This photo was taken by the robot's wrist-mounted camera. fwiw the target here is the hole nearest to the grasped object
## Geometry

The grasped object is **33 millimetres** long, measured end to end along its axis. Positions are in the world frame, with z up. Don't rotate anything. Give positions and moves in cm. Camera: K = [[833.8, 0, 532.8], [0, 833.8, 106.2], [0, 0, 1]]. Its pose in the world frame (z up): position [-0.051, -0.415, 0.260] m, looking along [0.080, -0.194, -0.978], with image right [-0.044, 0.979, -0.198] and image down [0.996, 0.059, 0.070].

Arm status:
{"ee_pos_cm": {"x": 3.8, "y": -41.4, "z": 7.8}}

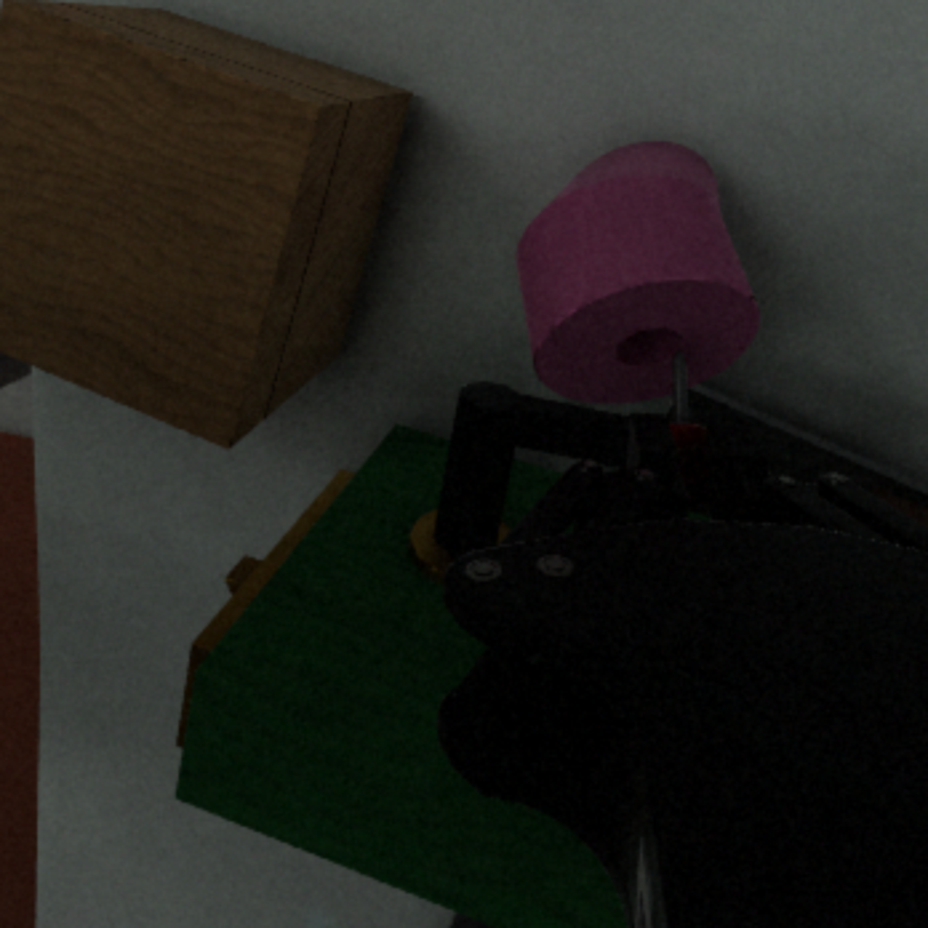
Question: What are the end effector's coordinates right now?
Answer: {"x": 3.8, "y": -41.4, "z": 7.8}

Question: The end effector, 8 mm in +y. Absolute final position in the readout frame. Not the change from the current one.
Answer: {"x": 3.8, "y": -40.6, "z": 7.8}
